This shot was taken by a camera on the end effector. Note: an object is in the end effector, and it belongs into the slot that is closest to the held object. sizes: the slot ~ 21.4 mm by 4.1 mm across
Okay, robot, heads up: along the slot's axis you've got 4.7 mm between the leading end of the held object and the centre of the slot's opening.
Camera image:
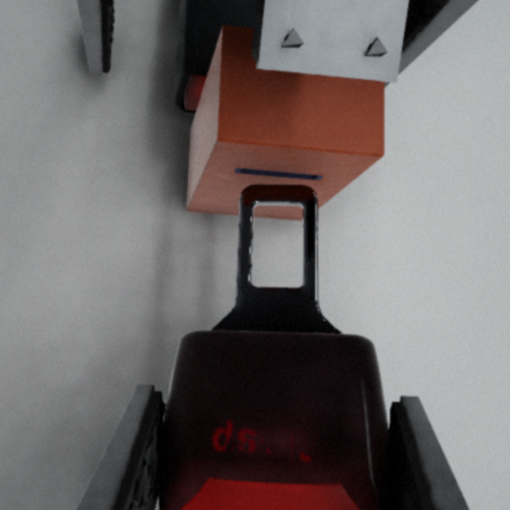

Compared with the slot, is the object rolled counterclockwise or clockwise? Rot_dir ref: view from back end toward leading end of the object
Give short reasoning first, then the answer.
Across its leading end, its midline runs from (244, 185) to (313, 186)
Matched to the slot, that would run from (244, 182) to (312, 189)
So it's rolled about 13° counterclockwise
So: counterclockwise

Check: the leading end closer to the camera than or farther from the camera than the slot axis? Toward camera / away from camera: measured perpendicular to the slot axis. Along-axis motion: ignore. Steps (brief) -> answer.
Leading end at (278, 186), slot at (278, 174)
Gap along the axis ≈ 4.7 mm
Pushed straight in, it lands at (279, 168)
Its miss has a component of 5.5 px closer to the camera
Scale that way ≈ 1.15 px/mm
Offset = 5.5 / 1.15 = 4.8 mm
So: closer

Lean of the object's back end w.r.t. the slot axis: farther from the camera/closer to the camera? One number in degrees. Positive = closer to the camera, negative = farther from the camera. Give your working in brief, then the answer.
If it were straight, the object would be seen about 73° from end-on
It's seen about 64° from end-on
Its back end leans 73 - 64 = 9° closer to the camera, so its leading end points farther from the camera
So: 9

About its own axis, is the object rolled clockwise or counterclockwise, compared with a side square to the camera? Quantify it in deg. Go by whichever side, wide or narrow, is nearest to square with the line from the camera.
clockwise, 1°

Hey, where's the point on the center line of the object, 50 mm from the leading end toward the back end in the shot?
(275, 375)

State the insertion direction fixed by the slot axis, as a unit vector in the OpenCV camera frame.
[0.04, -0.98, 0.17]

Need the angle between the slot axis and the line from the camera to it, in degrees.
72°

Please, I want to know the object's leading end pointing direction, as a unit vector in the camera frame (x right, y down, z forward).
[0.05, -0.94, 0.33]

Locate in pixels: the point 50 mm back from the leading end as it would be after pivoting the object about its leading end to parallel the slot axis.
(272, 378)
